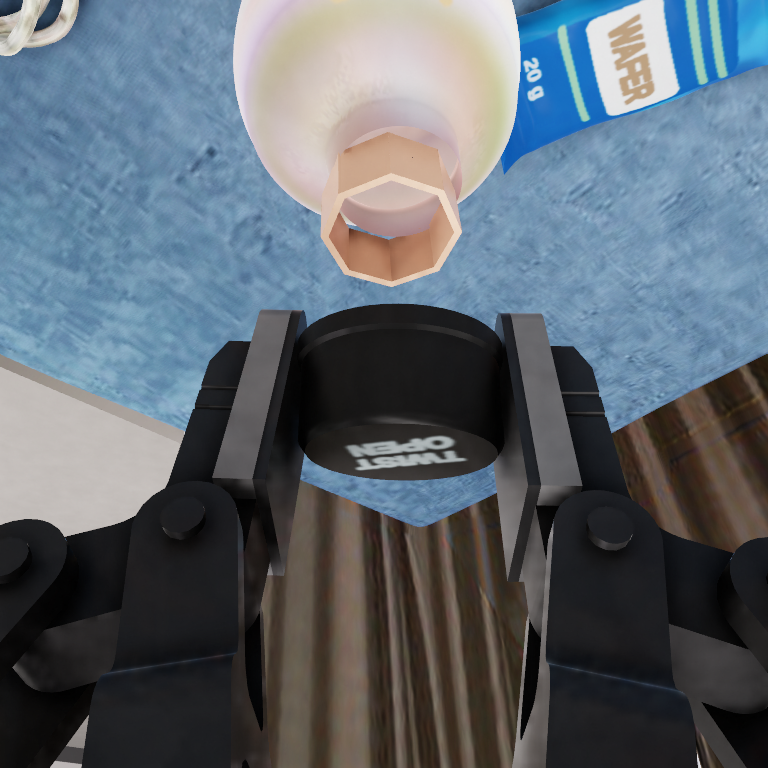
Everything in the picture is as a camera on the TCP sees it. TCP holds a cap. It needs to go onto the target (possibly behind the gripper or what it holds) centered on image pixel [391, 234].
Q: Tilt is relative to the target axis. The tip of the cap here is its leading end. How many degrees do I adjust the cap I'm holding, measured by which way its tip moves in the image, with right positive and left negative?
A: -4°

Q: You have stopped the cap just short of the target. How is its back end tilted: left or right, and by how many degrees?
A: Left, 4°
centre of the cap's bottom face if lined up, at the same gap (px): (400, 365)
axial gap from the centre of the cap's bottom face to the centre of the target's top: 33.7 mm
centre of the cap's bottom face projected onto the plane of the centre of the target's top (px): (390, 222)
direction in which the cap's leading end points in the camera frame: [0.02, -0.92, 0.39]

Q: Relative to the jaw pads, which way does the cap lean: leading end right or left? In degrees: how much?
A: 0°
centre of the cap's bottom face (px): (399, 353)

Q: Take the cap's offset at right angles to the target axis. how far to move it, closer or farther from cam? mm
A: farther, 2.9 mm

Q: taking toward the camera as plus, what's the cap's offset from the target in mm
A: +2.9 mm
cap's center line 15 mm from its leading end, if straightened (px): (404, 429)
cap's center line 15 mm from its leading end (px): (398, 442)

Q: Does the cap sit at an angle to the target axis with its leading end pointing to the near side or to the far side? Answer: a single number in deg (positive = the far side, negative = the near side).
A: -16

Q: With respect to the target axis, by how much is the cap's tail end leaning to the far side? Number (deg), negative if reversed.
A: 16
